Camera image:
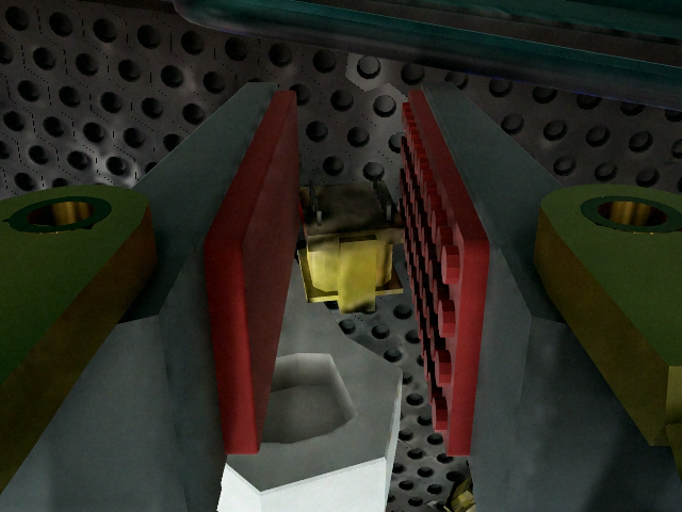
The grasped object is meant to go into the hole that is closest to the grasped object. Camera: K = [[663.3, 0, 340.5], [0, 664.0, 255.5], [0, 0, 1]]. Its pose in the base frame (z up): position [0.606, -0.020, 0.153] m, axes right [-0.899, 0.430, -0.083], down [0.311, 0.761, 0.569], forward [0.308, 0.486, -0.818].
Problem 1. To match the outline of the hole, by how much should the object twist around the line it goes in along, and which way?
Anticlockwise, 9.0°.

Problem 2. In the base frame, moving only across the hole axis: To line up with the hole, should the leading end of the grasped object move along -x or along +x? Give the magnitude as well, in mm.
10 mm +x

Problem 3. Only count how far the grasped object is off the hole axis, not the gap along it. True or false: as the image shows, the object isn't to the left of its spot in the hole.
True

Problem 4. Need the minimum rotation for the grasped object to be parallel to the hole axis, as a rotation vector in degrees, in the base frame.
[0, 0, 0]

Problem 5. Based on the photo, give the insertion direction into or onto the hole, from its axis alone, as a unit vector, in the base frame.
[0.42, 0.91, 0.00]

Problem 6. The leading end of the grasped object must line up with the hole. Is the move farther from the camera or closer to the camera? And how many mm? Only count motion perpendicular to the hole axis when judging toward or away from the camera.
6 mm farther

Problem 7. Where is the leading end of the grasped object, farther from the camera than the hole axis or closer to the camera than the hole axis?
Closer

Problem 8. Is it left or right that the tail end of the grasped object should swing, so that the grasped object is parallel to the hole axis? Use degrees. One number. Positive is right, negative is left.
-0.4

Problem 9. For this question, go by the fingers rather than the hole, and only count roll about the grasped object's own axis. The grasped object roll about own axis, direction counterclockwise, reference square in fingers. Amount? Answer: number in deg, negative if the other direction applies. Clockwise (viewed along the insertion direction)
10.1

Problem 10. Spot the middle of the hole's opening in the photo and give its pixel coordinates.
(294, 394)

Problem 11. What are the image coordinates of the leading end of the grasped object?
(348, 279)

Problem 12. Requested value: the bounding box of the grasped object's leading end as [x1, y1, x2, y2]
[299, 248, 400, 314]

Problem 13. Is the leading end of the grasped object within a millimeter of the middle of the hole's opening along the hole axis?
No

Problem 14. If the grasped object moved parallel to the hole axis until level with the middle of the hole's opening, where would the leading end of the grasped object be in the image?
(348, 413)

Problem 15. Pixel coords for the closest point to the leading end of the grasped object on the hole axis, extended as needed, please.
(285, 262)
